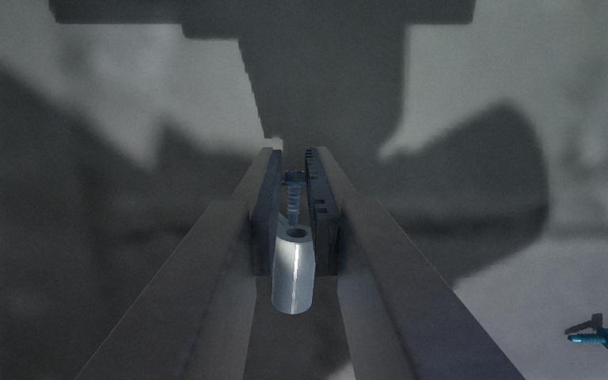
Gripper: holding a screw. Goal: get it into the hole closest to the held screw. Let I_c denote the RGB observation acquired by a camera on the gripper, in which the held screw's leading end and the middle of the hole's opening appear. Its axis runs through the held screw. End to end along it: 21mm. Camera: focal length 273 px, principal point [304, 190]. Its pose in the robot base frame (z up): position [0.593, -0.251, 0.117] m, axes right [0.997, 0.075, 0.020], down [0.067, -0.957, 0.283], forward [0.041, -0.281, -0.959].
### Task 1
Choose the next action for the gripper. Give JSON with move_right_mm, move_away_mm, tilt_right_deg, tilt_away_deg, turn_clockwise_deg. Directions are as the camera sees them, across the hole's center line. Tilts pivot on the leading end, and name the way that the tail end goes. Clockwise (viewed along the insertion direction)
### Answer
{"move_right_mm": 1.7, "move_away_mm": -3.8, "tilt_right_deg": 1, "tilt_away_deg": -9, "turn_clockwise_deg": 0}
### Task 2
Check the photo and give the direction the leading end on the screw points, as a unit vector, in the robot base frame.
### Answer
[0.02, -0.99, 0.15]
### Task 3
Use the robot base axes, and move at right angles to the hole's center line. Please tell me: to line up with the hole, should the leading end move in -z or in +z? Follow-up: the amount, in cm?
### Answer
0.38 cm +z
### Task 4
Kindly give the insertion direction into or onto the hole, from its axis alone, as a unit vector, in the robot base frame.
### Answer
[0.00, -1.00, 0.00]
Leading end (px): [292, 228]
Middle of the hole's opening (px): [296, 232]
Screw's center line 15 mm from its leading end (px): [294, 187]
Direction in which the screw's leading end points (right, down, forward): [-0.06, 0.99, 0.13]
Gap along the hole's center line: 0.00 cm
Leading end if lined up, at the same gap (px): [296, 232]
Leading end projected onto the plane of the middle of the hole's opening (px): [292, 228]
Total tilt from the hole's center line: 8.9 degrees
